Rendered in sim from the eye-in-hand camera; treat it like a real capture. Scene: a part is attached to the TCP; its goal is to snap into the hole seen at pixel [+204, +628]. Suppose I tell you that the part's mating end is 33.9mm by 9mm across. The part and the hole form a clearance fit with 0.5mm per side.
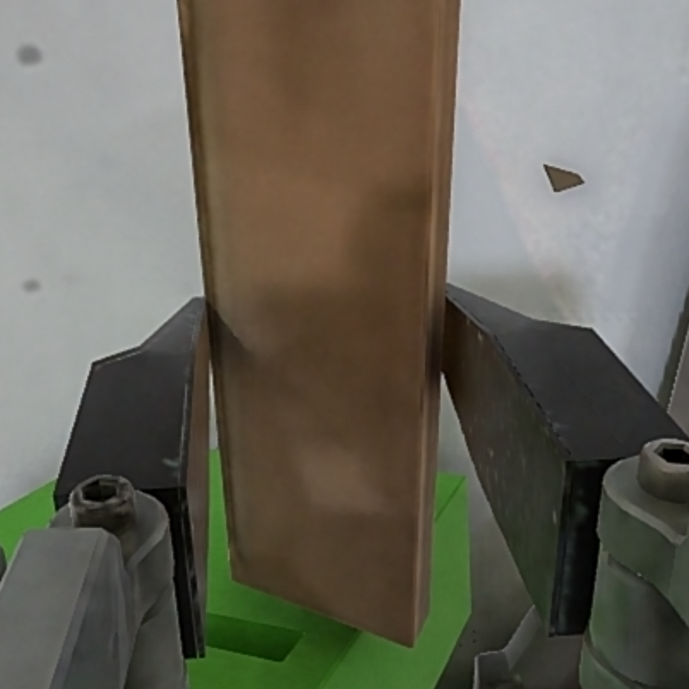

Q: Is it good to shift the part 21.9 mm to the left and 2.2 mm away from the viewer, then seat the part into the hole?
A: No. Tilt the part's back end 17 degrees away from the viewer, pivoting on its leading end. Twist it 2 degrees anticlockwise, as seen from its back end. Then make that move, and slide it straight in.
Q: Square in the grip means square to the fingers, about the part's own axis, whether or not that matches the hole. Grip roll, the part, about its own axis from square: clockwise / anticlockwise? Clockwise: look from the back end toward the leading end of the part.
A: clockwise
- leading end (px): (327, 599)
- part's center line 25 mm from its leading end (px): (325, 485)
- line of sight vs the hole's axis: 60 degrees
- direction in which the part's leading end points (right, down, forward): [0.06, 0.88, 0.48]
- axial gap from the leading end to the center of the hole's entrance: 5.0 mm
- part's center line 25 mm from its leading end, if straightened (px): (318, 463)
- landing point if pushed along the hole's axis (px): (329, 625)
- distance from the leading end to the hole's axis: 22.0 mm
